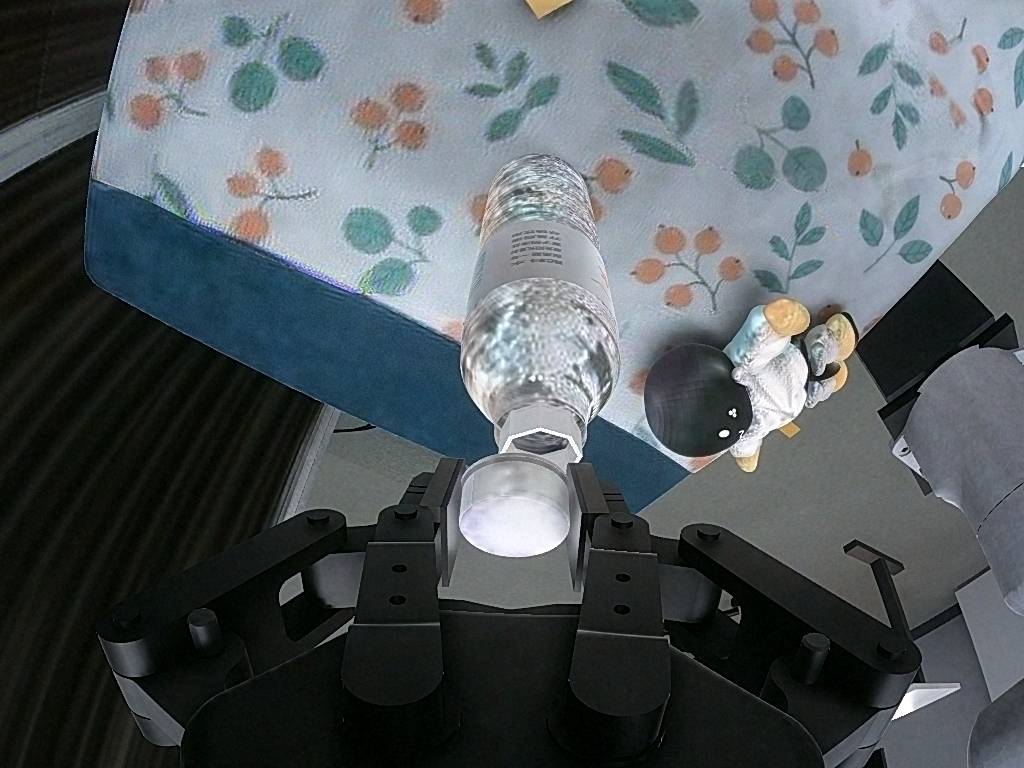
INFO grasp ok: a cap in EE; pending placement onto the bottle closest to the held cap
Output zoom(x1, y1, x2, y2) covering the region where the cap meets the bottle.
zoom(450, 390, 650, 590)
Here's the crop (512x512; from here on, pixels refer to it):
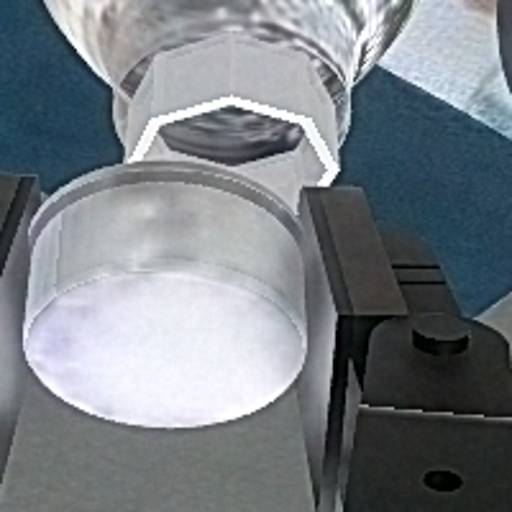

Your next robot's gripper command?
Move the cap 7 mm right and 3 mm to the far side. Then guide it straight on.
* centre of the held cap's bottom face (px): (167, 254)
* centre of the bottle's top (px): (231, 171)
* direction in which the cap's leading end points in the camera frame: [0.03, -0.64, 0.77]
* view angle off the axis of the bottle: 49°
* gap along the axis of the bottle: 15 mm
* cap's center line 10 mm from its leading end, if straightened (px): (164, 329)
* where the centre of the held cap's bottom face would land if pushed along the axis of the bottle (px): (171, 153)
